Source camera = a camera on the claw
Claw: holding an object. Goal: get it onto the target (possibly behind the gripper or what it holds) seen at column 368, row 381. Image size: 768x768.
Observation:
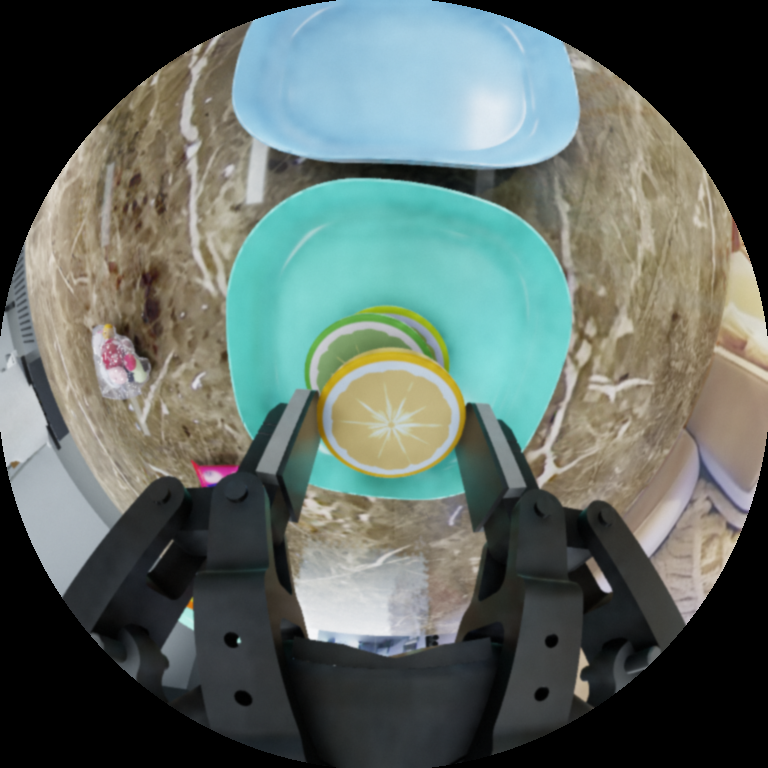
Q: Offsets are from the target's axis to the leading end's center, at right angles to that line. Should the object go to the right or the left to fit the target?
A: It should go to the left.
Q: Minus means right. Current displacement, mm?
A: -8.9 mm
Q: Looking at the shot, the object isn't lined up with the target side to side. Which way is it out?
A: Right
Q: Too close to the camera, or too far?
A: Too far.
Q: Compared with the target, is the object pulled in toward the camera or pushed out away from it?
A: Pushed out
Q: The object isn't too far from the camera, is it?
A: Yes, it is.
